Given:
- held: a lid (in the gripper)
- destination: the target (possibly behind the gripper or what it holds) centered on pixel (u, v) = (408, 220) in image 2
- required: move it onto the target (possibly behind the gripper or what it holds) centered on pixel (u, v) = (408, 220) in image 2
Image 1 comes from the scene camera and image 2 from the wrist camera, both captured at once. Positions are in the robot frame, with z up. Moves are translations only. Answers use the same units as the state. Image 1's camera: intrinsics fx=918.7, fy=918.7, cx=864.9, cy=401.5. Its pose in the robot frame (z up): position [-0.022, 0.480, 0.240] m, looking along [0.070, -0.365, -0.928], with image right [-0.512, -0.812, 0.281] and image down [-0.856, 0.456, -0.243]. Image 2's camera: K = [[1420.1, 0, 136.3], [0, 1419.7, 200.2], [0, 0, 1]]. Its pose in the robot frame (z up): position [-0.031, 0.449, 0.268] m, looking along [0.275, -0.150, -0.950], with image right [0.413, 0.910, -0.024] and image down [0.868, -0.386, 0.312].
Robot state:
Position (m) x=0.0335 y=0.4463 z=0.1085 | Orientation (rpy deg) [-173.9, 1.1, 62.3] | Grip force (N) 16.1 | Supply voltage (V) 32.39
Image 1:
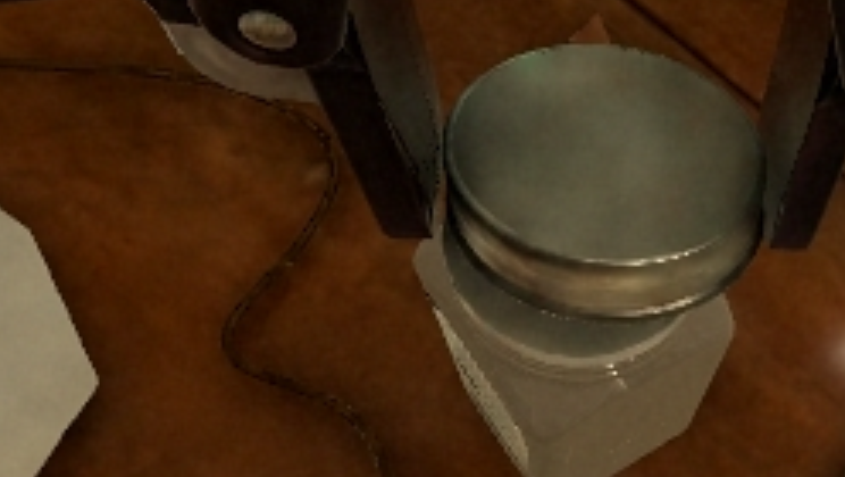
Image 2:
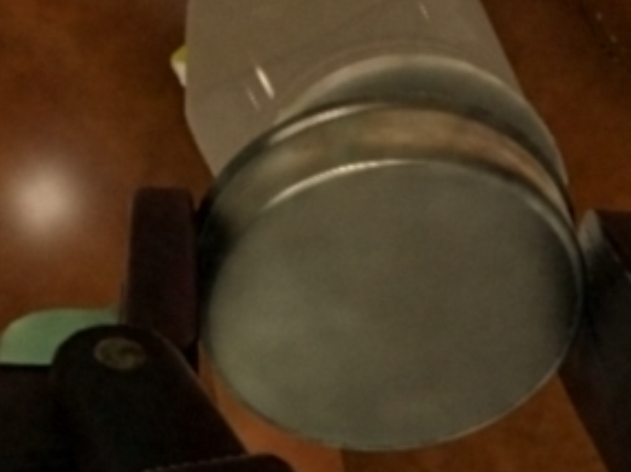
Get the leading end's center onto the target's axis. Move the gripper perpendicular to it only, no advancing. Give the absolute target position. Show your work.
Now at x=0.0335 y=0.4463 z=0.1085
Move by x=0.0007 y=0.0048 z=0.0000
x: 0.0335 + 0.0007 = 0.0342
y: 0.4463 + 0.0048 = 0.4511
z: 0.1085 + 0.0000 = 0.1085
Answer: x=0.0342 y=0.4511 z=0.1085
